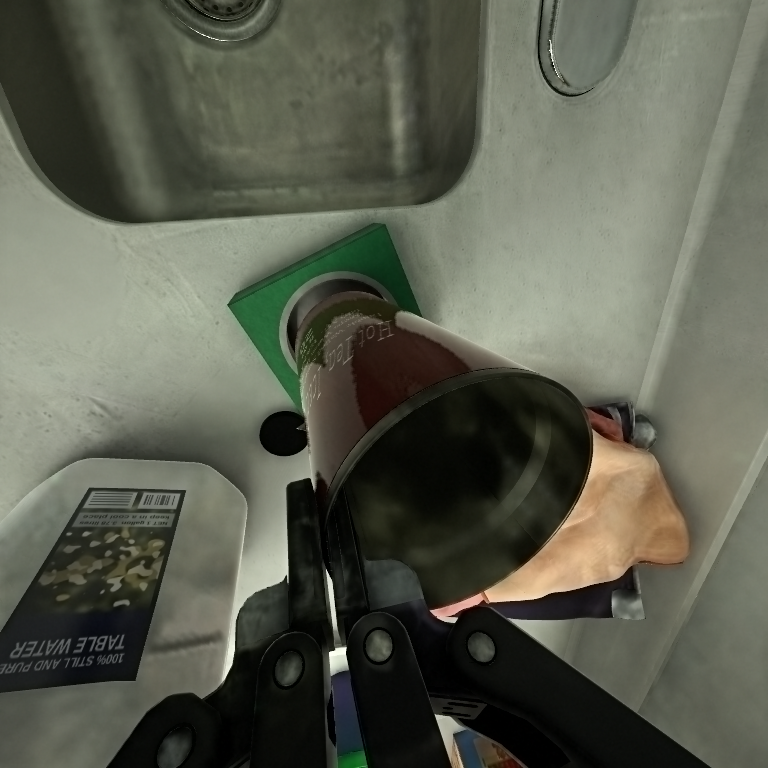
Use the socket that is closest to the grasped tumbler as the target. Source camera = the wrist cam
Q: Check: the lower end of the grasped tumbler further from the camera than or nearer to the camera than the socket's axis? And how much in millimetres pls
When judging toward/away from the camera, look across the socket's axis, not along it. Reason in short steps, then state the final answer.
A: Leading end at [351, 346], socket at [343, 335]
Gap along the axis ≈ 15.3 mm
Pushed straight in, it lands at [347, 339]
Its miss has a component of 4.8 px further from the camera
Scale that way ≈ 1.45 px/mm
Offset = 4.8 / 1.45 = 3.3 mm
So: 3.3 mm further

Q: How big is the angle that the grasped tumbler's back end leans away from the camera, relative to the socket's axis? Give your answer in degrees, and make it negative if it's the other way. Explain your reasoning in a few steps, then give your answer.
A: If it were straight, the grasped tumbler would be seen about 21° from end-on
It's seen about 24° from end-on
Its back end leans 24 - 21 = 3° further from the camera, so its leading end points nearer to the camera
So: 3

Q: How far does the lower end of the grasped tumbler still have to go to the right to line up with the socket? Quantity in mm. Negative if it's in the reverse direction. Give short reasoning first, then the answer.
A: Leading end at [351, 346], socket at [343, 335]
Gap along the axis ≈ 15.3 mm
Pushed straight in, it lands at [347, 339]
Its miss has a component of 2.5 px to the right
Scale that way ≈ 1.52 px/mm
Offset = 2.5 / 1.52 = 1.6 mm
So: -1.6

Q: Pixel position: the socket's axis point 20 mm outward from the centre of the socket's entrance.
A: [347, 345]

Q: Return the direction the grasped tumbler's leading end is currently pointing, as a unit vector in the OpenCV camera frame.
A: [-0.32, -0.42, 0.85]
